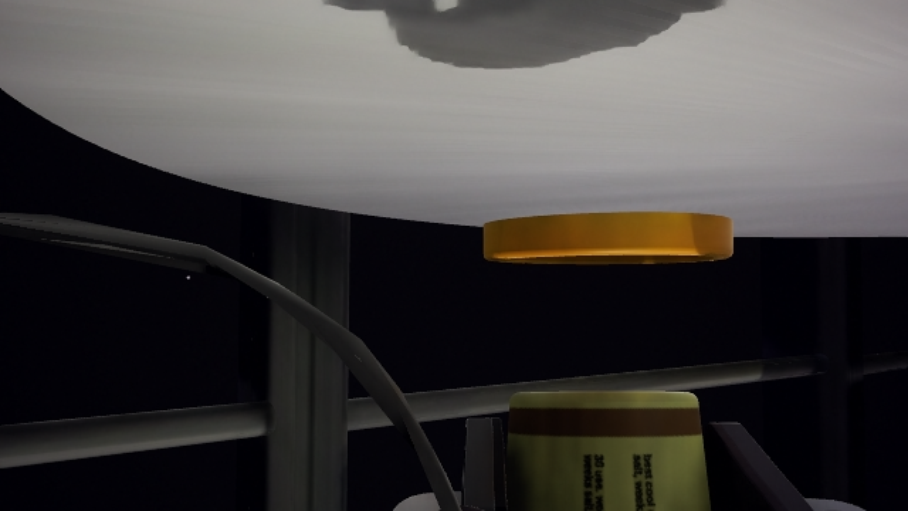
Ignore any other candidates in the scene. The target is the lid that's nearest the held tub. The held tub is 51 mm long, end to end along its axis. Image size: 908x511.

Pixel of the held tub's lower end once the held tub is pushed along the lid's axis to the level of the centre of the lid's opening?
(600, 258)
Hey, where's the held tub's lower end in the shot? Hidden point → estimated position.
(601, 392)
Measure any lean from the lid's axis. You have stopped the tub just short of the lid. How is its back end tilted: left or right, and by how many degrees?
Right, 2°
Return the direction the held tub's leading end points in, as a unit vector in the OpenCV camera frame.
[0.00, -0.98, 0.18]
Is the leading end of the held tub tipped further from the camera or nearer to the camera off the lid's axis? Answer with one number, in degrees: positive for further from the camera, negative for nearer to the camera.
7
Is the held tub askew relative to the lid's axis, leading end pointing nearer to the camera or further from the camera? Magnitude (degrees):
Further, 7 degrees
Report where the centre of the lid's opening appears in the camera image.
(604, 259)
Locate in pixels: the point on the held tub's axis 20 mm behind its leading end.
(605, 493)
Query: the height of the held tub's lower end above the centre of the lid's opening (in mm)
27.2 mm
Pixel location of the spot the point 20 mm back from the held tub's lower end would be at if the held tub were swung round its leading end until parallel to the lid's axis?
(602, 491)
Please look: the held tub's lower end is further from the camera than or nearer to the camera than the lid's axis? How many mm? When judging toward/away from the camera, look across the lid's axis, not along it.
Can't tell exactly from this view: probably between 25.0 mm nearer and 2.0 mm further. A closer look or another angle would help.
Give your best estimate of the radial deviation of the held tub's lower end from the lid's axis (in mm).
2.2 mm
